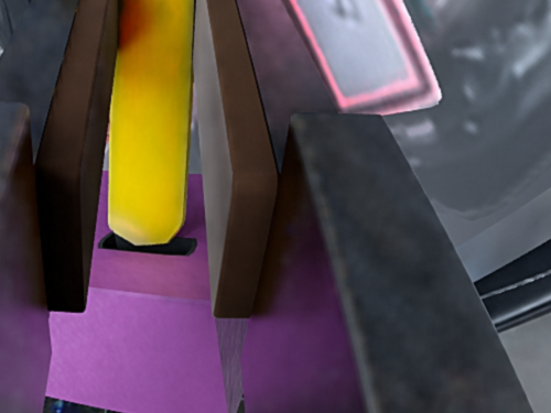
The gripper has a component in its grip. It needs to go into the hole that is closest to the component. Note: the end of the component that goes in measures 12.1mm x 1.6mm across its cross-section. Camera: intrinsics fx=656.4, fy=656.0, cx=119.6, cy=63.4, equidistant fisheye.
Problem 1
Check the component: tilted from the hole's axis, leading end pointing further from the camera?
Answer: yes
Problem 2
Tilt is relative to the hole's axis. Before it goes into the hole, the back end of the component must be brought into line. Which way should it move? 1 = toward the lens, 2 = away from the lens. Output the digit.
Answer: 2
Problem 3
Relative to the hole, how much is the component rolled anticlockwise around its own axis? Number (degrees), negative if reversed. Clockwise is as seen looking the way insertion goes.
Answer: +8
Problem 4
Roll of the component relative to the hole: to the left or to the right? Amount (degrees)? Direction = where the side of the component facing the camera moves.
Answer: right, 8°
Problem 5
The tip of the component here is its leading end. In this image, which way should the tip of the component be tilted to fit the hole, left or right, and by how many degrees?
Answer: Right, 10 degrees
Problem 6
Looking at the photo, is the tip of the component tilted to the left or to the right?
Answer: To the left.
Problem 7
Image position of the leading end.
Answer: (143, 245)
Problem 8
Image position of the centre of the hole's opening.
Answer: (146, 244)
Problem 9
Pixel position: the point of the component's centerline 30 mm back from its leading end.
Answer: (148, 73)
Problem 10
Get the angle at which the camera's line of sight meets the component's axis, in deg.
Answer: 50°
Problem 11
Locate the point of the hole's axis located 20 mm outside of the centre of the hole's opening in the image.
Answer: (124, 132)
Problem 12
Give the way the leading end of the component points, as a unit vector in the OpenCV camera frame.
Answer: [-0.01, 0.91, 0.40]
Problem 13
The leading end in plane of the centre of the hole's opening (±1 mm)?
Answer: yes
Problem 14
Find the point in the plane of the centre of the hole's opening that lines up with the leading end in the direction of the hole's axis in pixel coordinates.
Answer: (143, 244)
